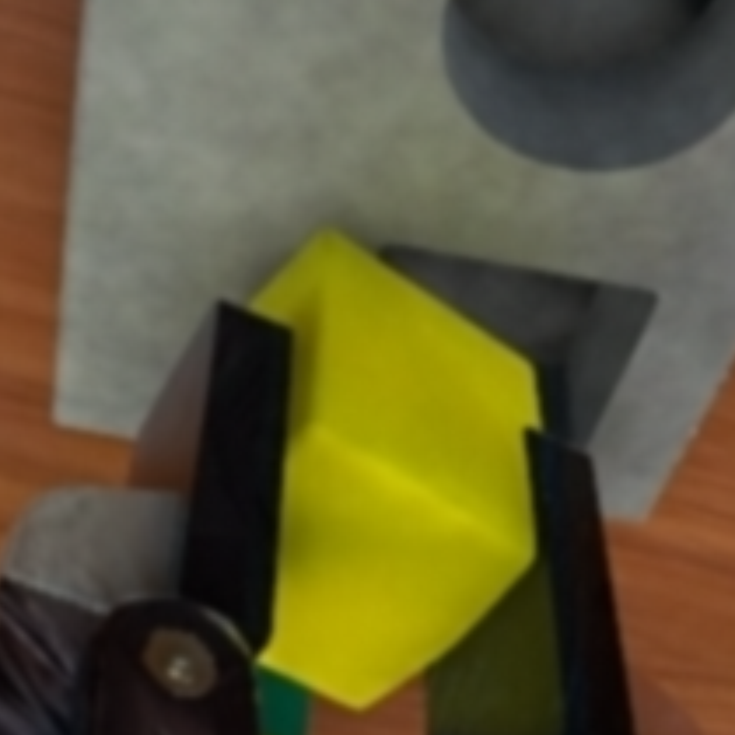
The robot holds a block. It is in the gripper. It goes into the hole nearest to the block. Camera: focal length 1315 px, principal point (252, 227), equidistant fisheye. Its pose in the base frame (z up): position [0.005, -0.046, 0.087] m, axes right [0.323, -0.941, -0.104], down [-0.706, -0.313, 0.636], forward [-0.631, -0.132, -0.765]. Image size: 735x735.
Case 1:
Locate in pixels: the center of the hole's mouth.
(485, 369)

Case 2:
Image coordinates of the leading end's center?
(346, 378)

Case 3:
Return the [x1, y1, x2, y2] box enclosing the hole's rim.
[324, 240, 662, 477]

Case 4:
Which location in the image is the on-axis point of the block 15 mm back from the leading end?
(342, 476)

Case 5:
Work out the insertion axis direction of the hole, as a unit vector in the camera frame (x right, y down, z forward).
[0.10, -0.64, 0.76]

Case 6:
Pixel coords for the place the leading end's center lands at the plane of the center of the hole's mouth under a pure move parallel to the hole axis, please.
(347, 365)

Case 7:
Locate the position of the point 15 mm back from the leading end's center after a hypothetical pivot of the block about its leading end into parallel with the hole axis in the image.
(338, 486)

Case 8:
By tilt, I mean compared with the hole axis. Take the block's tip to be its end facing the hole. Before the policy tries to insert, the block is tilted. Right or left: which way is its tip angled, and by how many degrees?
Left, 2 degrees

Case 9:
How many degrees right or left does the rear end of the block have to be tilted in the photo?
2° left.

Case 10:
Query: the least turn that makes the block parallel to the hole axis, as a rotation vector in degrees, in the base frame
[1, -6, 0]

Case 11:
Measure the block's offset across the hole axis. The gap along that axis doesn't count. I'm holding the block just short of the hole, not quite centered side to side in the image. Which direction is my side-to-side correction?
Rightward.

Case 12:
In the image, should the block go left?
No

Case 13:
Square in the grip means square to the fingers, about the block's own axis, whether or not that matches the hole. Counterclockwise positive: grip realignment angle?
+10°

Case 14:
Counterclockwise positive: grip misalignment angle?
-10°

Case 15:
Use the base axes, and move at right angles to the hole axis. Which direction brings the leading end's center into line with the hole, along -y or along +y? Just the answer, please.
-y

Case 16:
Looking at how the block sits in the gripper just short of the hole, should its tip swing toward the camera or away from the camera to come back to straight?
Its tip should swing 6° toward the camera.

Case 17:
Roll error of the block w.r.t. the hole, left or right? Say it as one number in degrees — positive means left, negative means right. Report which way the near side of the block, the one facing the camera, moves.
-27

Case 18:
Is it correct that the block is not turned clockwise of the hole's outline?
No
